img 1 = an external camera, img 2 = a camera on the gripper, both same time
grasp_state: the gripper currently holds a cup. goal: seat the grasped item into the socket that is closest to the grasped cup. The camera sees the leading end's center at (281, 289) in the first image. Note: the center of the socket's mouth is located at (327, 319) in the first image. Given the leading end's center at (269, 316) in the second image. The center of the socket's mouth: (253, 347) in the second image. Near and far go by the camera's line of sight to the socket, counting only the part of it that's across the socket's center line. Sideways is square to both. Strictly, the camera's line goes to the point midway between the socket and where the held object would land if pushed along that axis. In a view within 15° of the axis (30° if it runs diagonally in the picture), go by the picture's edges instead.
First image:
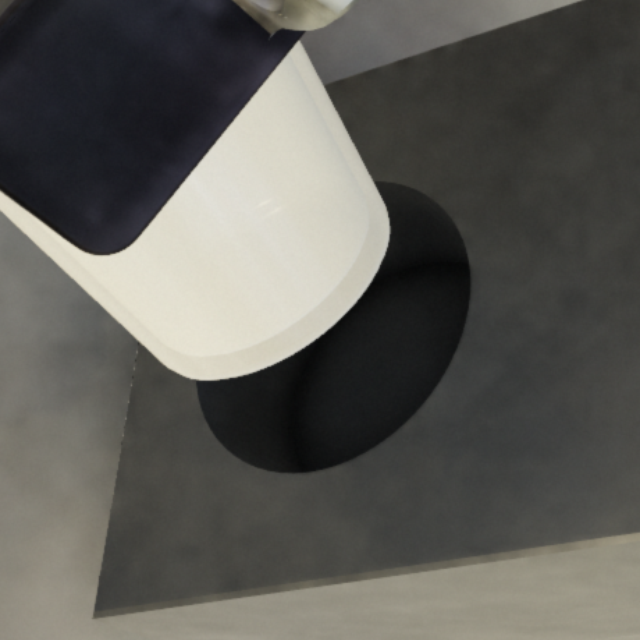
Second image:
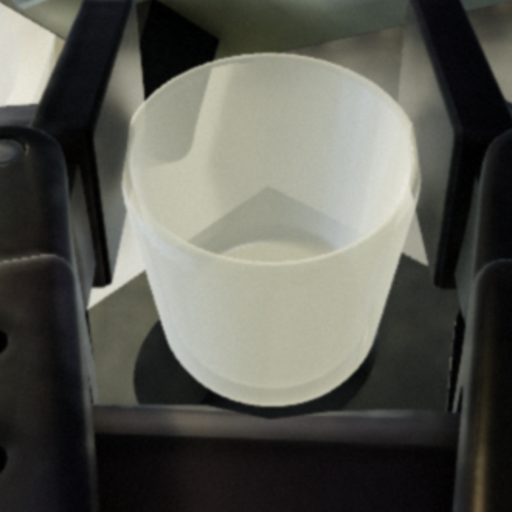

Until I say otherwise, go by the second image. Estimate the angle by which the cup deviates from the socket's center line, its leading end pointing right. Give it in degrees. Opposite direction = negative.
-10
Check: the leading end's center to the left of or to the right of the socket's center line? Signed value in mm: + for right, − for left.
+4.1
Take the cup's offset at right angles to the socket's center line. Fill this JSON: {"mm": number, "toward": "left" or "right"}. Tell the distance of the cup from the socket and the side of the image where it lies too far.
{"mm": 4.1, "toward": "right"}
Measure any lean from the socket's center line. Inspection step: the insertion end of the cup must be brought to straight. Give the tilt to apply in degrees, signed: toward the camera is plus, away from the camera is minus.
17°
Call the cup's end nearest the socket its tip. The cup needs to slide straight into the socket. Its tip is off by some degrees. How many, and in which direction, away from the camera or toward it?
17 degrees, away from the camera.
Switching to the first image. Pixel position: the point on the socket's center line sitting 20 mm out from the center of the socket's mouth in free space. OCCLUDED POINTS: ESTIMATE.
(234, 244)
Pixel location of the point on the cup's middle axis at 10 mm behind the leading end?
(237, 231)
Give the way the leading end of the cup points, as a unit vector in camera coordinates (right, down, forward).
[0.44, 0.71, 0.55]
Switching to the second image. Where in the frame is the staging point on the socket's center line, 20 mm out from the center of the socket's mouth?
(220, 254)
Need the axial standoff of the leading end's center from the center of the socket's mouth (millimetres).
5.8 mm
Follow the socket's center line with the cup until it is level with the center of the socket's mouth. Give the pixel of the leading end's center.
(277, 342)
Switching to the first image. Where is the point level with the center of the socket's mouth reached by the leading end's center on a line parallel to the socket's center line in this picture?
(306, 309)
